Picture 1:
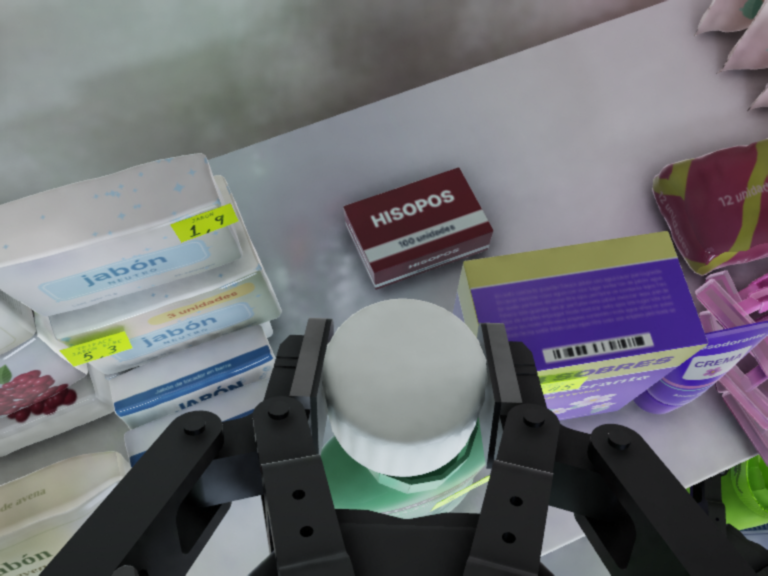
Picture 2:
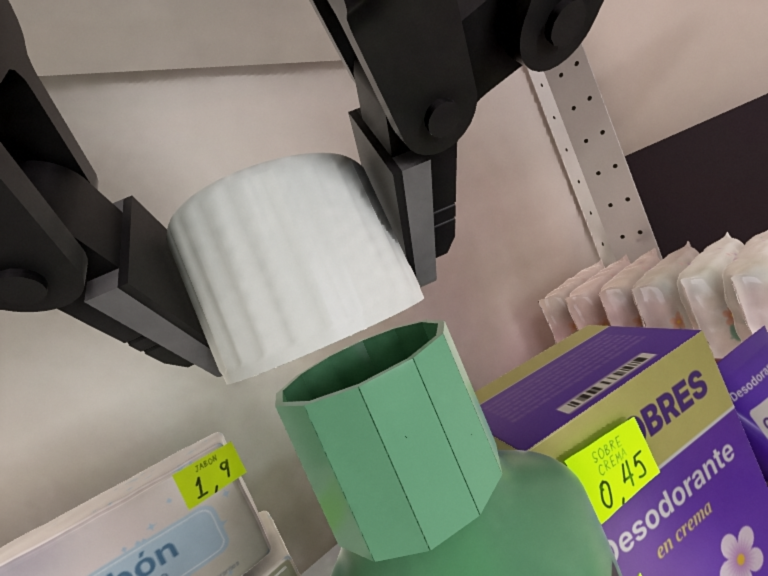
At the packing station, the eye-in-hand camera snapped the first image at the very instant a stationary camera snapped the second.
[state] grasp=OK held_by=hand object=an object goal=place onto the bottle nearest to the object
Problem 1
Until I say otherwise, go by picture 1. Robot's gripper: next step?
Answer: Swing the object's upper end 4.7° toward the bottom of the picture, pivoting on its lower end. Move the object 0.0043 m to the right and 0.0033 m toward the bottom of the picture. Then slide it straight on.
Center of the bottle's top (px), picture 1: [415, 421]
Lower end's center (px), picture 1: [401, 406]
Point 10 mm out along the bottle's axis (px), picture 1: [417, 414]
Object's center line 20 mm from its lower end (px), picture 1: [404, 385]
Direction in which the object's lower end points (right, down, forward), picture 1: [-0.01, 0.43, 0.90]
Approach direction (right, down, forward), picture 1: [-0.01, 0.36, 0.93]
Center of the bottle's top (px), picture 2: [360, 357]
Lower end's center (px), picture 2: [330, 338]
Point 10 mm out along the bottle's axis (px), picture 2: [341, 312]
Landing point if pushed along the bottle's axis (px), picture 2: [341, 362]
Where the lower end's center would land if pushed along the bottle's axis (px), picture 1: [401, 410]
